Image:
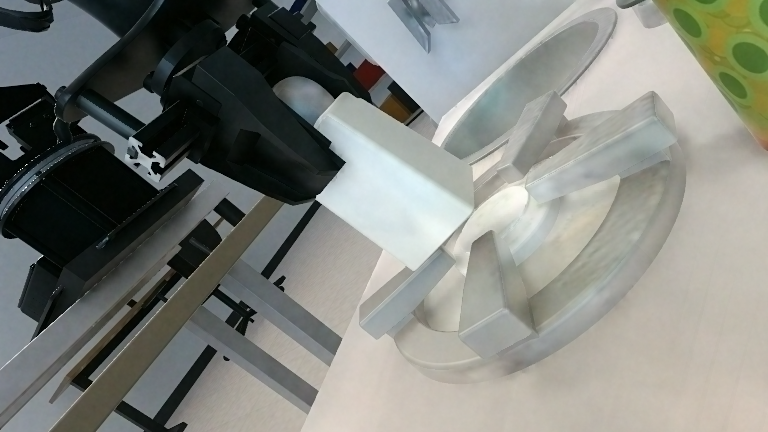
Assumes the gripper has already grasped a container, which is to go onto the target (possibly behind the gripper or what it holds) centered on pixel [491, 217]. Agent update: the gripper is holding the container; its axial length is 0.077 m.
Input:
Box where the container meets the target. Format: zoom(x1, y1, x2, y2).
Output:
zoom(320, 100, 620, 400)
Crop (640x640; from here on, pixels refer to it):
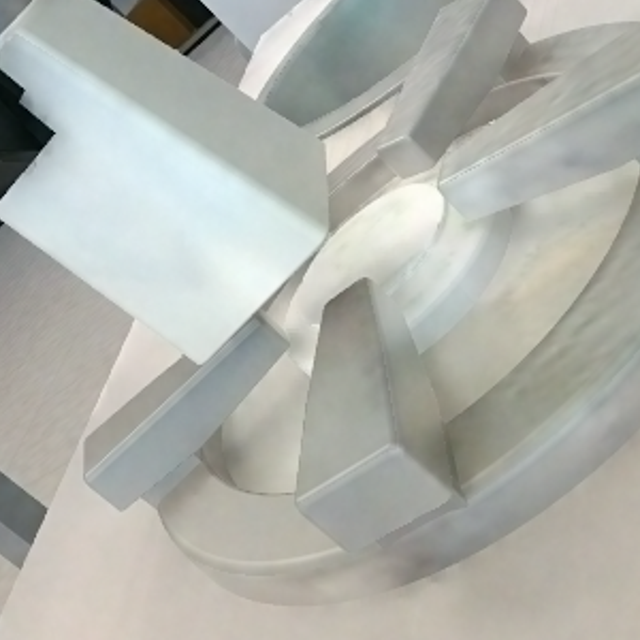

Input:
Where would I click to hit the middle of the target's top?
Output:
[365, 251]

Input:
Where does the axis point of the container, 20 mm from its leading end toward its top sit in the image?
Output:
[173, 189]

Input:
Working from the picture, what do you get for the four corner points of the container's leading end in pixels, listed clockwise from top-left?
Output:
[326, 139], [331, 236], [198, 371], [215, 263]

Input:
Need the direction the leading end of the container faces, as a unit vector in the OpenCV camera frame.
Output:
[0.82, 0.54, 0.18]

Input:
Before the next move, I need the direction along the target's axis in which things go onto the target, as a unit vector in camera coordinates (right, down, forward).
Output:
[0.72, 0.65, 0.23]

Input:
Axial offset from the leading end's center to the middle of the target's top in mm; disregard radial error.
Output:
18.6 mm

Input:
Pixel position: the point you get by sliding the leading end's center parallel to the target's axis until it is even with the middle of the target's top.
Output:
[334, 317]

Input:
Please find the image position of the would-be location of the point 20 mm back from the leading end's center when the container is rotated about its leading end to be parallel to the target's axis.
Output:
[185, 176]

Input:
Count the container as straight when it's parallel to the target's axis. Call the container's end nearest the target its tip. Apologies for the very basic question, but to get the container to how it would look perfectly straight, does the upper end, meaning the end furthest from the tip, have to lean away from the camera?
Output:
No

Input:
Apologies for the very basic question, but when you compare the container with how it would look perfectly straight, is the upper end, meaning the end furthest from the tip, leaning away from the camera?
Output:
Yes

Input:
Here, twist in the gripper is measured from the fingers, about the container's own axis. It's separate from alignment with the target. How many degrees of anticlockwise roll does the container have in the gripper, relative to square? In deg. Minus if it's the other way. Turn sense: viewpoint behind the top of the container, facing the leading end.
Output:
12

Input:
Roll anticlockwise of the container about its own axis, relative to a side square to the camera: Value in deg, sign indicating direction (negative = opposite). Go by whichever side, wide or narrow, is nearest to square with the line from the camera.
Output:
-27

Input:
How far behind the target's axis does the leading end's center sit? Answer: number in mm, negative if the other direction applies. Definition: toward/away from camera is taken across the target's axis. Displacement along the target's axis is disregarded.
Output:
-11.6
